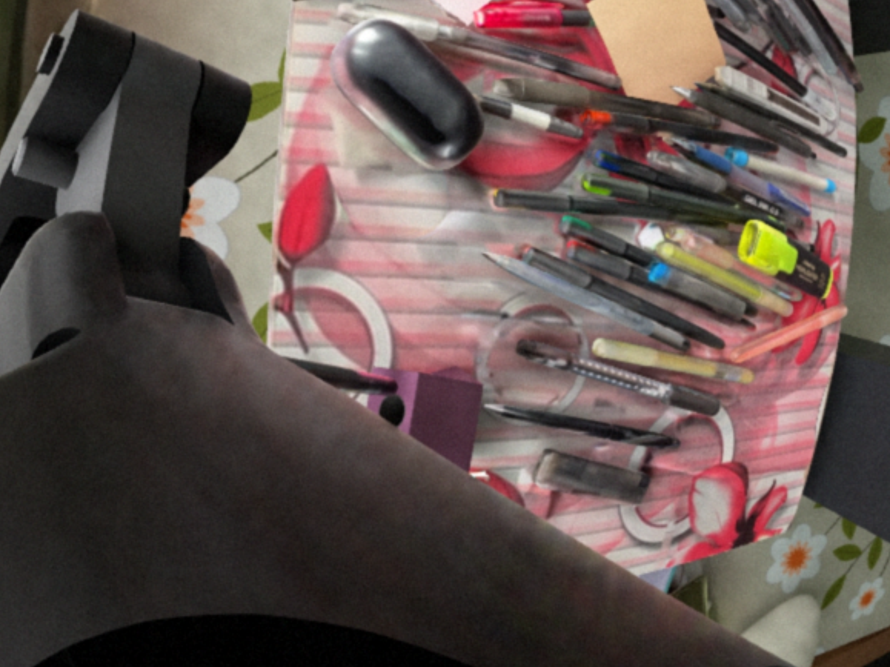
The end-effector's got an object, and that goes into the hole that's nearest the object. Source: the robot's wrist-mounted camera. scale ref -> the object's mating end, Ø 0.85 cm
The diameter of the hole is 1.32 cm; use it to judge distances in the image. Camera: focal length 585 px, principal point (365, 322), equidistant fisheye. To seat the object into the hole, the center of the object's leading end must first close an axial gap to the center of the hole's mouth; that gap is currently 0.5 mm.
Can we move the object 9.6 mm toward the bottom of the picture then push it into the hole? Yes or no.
No. Swing the object's tail end 3° nearer to the camera, pivoting on its leading end. Then make that move, and slide it straight in.
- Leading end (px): (393, 387)
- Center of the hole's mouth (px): (391, 411)
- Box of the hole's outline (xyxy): [379, 395, 404, 428]
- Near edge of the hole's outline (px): (404, 413)
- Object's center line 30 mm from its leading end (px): (334, 378)
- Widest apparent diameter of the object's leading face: 18 px
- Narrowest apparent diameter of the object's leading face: 12 px
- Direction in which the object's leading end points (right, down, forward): [0.74, 0.19, 0.64]
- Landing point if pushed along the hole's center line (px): (394, 387)
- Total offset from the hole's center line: 9.6 mm
